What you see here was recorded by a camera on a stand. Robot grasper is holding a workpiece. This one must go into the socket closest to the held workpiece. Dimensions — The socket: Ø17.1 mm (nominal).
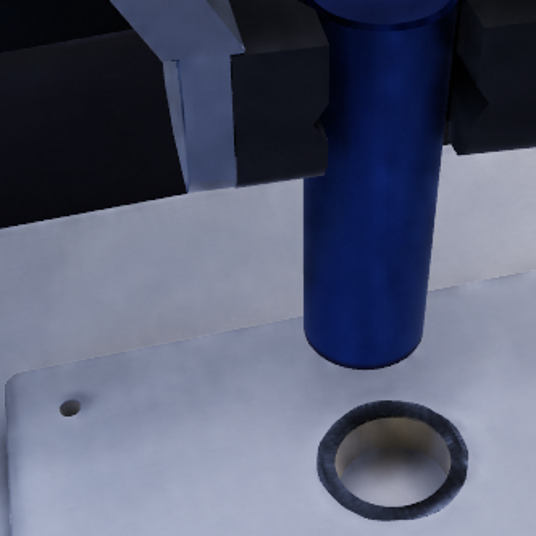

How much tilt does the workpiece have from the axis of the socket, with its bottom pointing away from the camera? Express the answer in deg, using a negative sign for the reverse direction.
0
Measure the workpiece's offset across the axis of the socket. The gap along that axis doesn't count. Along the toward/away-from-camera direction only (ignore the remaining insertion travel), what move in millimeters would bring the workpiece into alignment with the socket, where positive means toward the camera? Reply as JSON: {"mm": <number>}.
{"mm": 0.7}
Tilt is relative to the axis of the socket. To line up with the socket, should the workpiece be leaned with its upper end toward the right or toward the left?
Its upper end should be leaned toward the left.
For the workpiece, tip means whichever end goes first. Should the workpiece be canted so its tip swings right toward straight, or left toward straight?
Right
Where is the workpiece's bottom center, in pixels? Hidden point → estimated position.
(363, 328)
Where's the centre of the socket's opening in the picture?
(392, 459)
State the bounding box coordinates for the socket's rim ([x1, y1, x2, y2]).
[334, 414, 450, 506]
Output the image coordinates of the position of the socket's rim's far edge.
(390, 414)
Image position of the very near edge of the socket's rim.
(394, 507)
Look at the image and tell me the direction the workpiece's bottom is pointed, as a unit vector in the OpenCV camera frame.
[0.00, 0.68, 0.74]
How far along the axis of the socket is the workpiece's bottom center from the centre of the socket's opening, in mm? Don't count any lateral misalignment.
27.3 mm
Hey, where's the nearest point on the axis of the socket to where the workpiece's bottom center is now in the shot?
(389, 331)
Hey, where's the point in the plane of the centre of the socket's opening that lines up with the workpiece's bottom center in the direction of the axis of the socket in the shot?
(369, 456)
